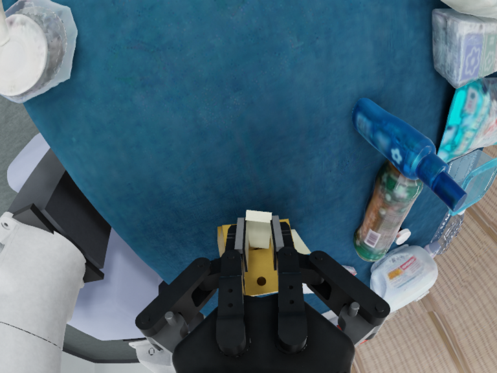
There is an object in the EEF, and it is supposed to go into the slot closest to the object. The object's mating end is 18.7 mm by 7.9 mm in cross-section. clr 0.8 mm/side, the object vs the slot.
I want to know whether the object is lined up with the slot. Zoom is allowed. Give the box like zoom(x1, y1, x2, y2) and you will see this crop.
zoom(220, 180, 320, 280)
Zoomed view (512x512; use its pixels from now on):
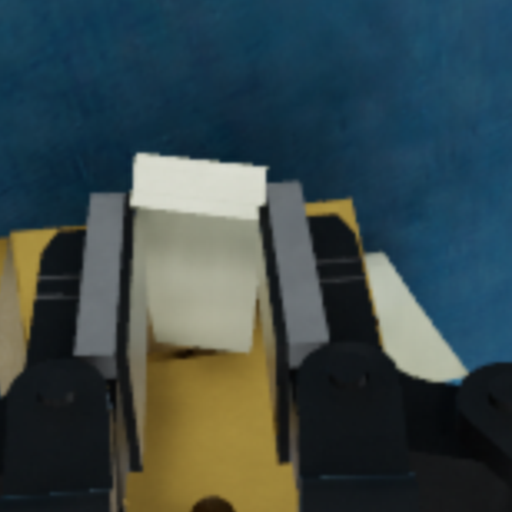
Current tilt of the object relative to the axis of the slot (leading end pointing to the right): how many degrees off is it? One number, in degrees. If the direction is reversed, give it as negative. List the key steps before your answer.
Leading end at (205, 328)
50 mm back along its center line: (201, 246)
If it were straight, that would be at (269, 248)
The difference has a component of 66.2 px to the left
At about 6.09 px/mm, that's 66.2 / 6.09 = 10.9 mm
Its back end leans asin(10.9 / 50) = 13° that way, so its leading end points to the right
Final answer: 13
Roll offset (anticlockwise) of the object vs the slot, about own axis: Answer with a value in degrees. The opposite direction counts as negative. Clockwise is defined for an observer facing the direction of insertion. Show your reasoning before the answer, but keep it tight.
Across its leading end, its midline runs from (158, 323) to (252, 334)
Matched to the slot, that would run from (158, 336) to (252, 320)
So it's rolled about 17° clockwise
Final answer: -17
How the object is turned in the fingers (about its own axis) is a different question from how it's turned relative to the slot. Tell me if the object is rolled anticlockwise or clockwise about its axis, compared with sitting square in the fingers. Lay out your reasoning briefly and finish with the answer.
Across its leading end, its midline runs from (158, 323) to (252, 334)
Square in the fingers, that would run from (157, 331) to (252, 325)
So it's rolled about 10° clockwise
Final answer: Clockwise
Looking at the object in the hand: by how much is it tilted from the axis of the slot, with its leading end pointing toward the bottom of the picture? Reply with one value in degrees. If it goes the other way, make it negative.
0
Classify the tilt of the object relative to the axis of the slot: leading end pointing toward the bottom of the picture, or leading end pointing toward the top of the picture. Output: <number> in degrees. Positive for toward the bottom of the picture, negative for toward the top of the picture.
0
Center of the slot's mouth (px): (181, 336)
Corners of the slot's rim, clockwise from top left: (128, 319), (225, 307), (234, 352), (135, 364)
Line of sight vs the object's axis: 15°
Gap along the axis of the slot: 5.4 mm
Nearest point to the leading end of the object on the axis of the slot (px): (186, 329)
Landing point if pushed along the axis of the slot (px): (199, 335)
